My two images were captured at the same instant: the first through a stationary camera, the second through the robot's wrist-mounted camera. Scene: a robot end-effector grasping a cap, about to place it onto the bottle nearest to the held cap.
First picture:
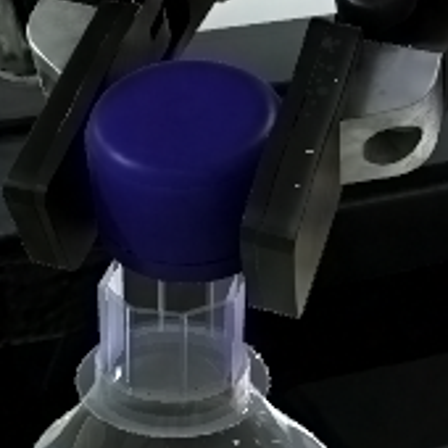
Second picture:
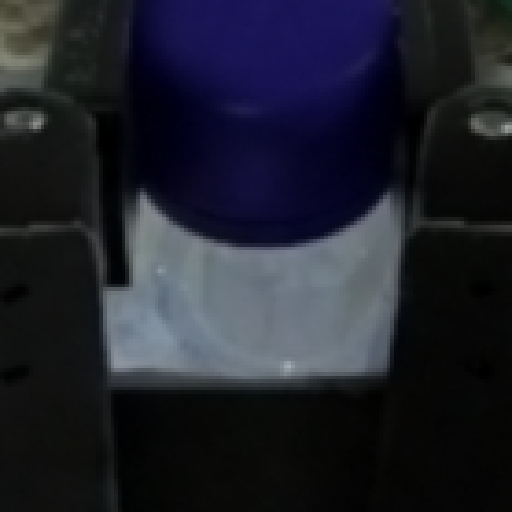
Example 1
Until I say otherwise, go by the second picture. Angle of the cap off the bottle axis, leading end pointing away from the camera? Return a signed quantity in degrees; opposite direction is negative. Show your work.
Leading end at (266, 148)
20 mm back along its center line: (262, 10)
If it were straight, that would be at (274, 56)
The difference has a component of 49.3 px away from the camera
At about 8.62 px/mm, that's 49.3 / 8.62 = 5.7 mm
Its rear end leans asin(5.7 / 20) = 17° that way, so its leading end points towards the camera
So: -17
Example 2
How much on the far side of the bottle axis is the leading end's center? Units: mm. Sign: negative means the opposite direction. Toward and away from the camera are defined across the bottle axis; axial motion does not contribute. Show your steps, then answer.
The second picture: leading end at (266, 148), bottle at (295, 210)
The first picture: leading end at (191, 216), bottle at (172, 279)
Let g be the gap along the axis, d the offset away from the second picture's camera, and s the offset to the right in the second picture
s ≈ -3.8 mm
In the second picture it looks 6.3 mm out along the axis: 0.43 g + 0.9 d + 0.02 s = 6.3
In the first picture it looks 9.7 mm out along the axis: 0.87 g - 0.44 d + 0.22 s = 9.7
Solving: g = 12.6 mm, d = 1.0 mm
So: 1.0
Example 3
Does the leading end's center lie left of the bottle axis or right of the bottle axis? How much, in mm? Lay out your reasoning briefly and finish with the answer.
Leading end at (266, 148), bottle at (295, 210)
Gap along the axis ≈ 12.7 mm
Pushed straight on, it lands at (263, 198)
Its miss has a component of 33.1 px left
Scale that way ≈ 8.68 px/mm
Offset = 33.1 / 8.68 = 3.8 mm
So: 3.8 mm left
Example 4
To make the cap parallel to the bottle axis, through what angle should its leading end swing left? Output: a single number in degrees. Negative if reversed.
5
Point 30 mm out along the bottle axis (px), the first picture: (172, 103)
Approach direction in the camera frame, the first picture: [0.03, 0.87, 0.50]
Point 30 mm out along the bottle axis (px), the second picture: (310, 83)
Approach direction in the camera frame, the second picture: [-0.06, 0.47, 0.88]
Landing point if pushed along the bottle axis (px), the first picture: (190, 287)
